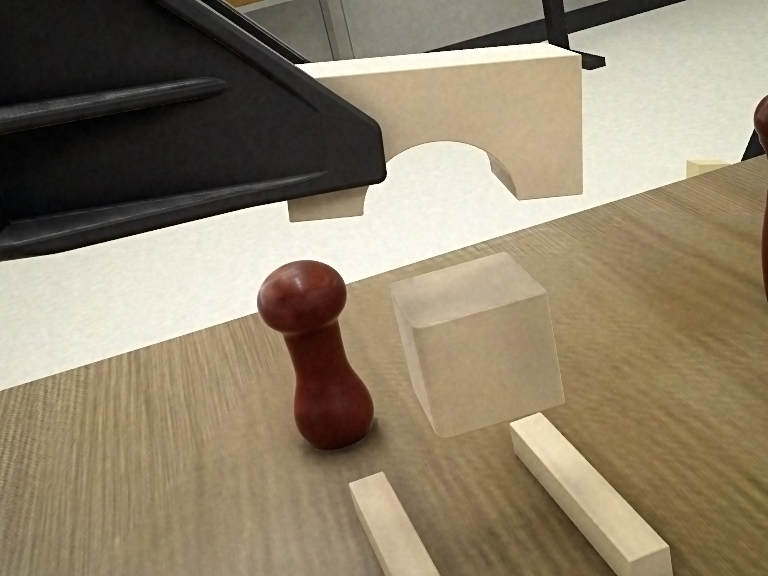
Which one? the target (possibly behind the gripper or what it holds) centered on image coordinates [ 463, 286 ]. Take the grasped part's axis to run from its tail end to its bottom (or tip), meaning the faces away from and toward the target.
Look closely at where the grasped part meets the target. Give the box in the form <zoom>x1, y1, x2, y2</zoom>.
<zoom>260, 20, 660, 420</zoom>
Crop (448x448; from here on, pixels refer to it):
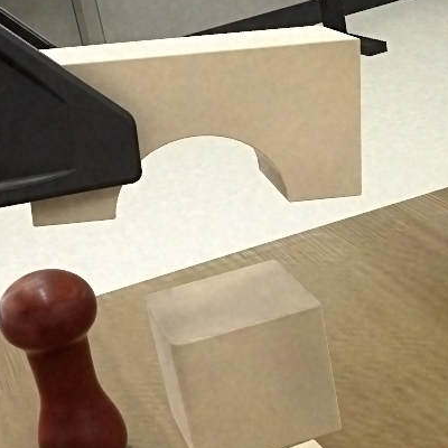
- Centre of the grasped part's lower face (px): [189, 193]
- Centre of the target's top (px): [227, 298]
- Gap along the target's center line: 22.8 mm
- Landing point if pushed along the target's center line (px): [211, 296]

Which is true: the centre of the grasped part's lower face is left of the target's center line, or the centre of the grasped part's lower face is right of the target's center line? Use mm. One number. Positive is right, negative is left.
-3.2

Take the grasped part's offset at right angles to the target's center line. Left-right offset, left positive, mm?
3.2 mm

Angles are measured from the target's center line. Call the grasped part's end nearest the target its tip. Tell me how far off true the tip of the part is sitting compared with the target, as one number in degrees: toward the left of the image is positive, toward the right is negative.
8°

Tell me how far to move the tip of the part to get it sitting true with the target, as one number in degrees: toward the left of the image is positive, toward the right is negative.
-8°

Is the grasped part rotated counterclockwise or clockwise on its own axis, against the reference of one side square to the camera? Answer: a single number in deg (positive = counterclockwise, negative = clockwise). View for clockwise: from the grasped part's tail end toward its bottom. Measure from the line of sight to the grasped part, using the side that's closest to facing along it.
6

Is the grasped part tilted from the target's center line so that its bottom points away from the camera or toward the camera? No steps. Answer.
Toward

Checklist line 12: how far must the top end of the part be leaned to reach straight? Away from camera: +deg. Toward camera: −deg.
-4°

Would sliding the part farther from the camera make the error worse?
Yes

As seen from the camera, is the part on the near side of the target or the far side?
far

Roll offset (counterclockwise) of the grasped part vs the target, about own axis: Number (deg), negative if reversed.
-6
